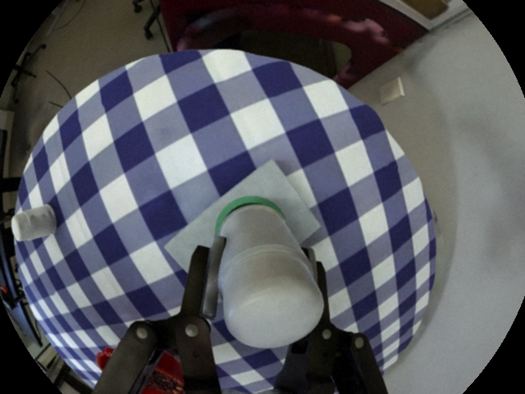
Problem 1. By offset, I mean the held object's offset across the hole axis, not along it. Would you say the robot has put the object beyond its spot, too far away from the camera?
No
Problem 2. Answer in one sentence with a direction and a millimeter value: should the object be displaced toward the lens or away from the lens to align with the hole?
It should be displaced 3.3 mm away from the lens.
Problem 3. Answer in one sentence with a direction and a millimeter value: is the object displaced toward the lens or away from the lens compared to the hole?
It is displaced 3.3 mm toward the lens.
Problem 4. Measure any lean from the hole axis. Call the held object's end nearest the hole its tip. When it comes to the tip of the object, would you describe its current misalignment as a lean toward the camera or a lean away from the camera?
Toward
